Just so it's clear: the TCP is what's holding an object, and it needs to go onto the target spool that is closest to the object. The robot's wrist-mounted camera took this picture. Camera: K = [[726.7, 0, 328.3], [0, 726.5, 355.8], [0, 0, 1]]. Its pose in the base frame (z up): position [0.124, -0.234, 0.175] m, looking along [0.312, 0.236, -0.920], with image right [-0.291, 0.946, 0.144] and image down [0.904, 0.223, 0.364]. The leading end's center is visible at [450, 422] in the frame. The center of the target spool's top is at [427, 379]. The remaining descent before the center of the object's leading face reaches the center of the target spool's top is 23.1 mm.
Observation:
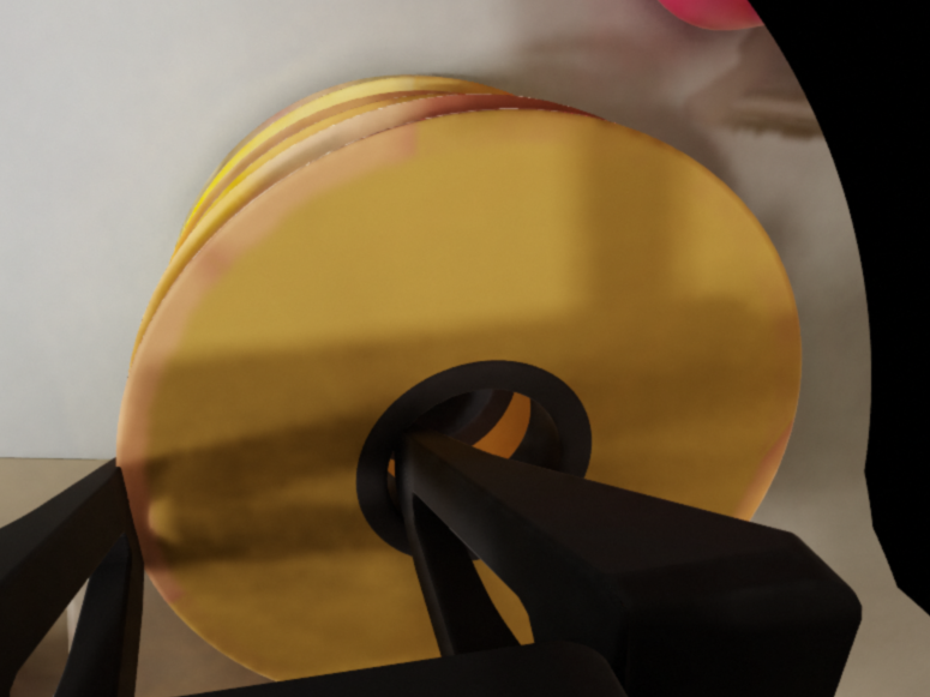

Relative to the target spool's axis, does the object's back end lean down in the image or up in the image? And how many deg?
Down, 5.2°
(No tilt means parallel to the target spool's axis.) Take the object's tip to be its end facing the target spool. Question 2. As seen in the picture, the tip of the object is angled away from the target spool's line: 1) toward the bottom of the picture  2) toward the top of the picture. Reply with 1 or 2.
2
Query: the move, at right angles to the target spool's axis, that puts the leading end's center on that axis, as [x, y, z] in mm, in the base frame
[0.5, 2.1, 0.0]
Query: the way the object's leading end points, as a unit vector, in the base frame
[-0.08, -0.03, -1.00]
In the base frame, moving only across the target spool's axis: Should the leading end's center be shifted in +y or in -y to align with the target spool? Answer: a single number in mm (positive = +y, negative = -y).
2.1
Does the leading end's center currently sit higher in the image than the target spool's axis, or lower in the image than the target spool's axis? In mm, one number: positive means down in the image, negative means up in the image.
-1.1
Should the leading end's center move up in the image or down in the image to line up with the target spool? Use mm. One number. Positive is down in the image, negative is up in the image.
1.1
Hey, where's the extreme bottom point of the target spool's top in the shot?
[415, 599]
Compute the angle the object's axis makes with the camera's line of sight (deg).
36.6°
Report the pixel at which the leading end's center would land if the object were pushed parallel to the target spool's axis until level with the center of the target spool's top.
[419, 375]
